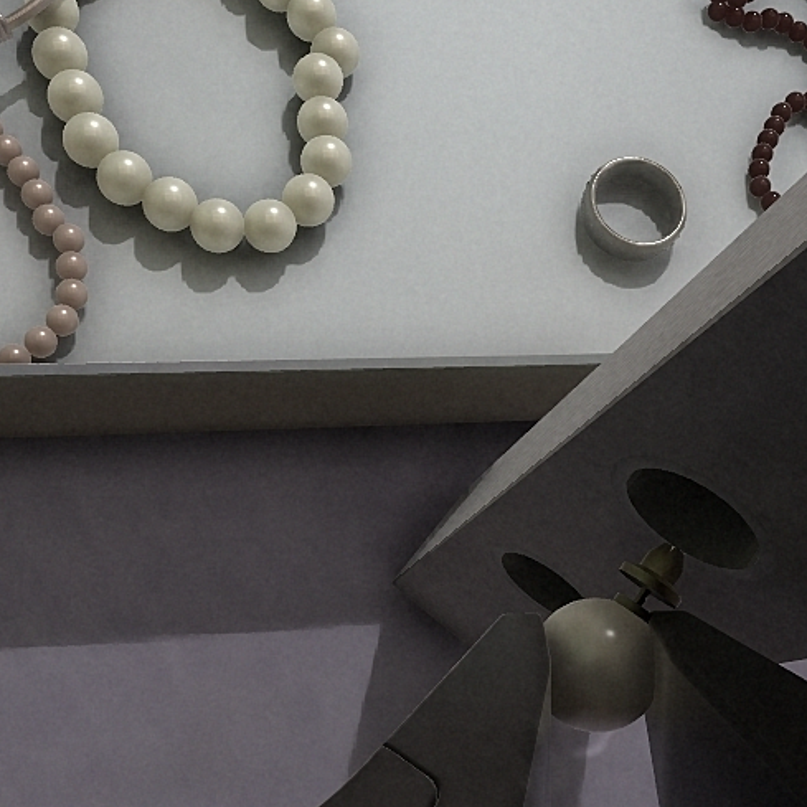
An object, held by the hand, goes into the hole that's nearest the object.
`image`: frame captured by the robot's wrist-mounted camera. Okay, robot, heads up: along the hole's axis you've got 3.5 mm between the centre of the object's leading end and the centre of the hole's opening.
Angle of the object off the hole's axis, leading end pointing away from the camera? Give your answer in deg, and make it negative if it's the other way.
-17
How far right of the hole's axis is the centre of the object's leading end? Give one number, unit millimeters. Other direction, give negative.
0
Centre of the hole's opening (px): (690, 519)
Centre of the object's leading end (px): (675, 547)
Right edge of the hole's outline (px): (756, 563)
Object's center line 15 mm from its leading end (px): (590, 673)
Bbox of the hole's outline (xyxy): [626, 468, 759, 569]
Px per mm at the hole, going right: 10.2
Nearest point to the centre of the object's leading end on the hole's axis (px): (673, 545)
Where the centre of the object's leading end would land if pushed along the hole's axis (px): (693, 521)
